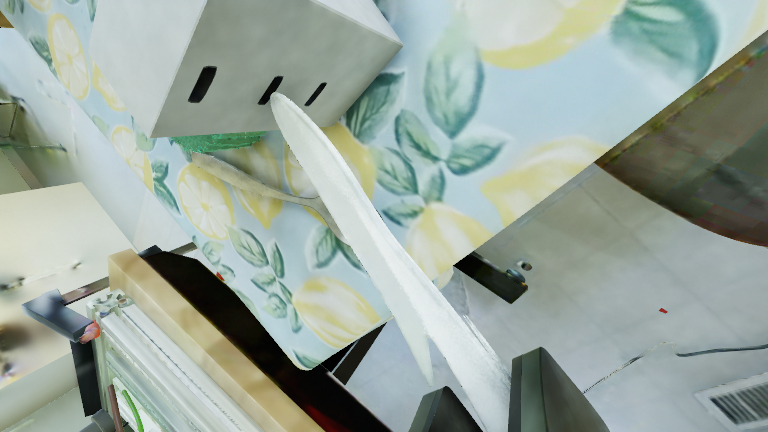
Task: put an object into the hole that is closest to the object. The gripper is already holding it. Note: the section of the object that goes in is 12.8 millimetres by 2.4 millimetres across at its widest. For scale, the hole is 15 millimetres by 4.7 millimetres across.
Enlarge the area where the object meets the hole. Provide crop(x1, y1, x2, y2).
crop(190, 30, 370, 210)
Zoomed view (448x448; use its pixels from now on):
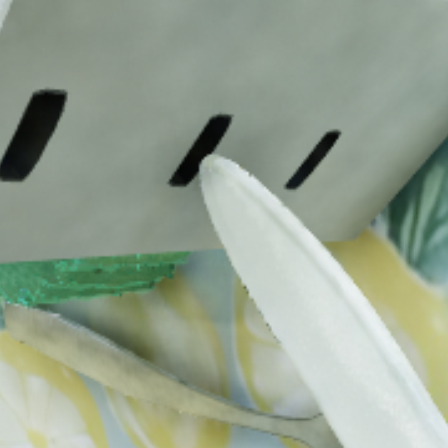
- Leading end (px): [204, 160]
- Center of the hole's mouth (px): [200, 151]
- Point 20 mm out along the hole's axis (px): [271, 252]
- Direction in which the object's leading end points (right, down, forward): [-0.56, -0.75, 0.35]
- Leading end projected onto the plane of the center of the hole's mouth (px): [188, 138]
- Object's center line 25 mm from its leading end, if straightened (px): [297, 292]
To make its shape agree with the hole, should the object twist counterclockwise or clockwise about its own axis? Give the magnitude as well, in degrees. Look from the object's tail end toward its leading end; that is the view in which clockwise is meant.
7 degrees counterclockwise
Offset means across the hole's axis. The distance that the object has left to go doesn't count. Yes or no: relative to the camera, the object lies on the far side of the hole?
No
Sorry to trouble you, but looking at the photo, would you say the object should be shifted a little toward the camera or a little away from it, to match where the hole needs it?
away
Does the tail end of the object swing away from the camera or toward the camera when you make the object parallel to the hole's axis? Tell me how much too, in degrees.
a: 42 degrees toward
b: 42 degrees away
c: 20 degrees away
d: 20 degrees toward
c
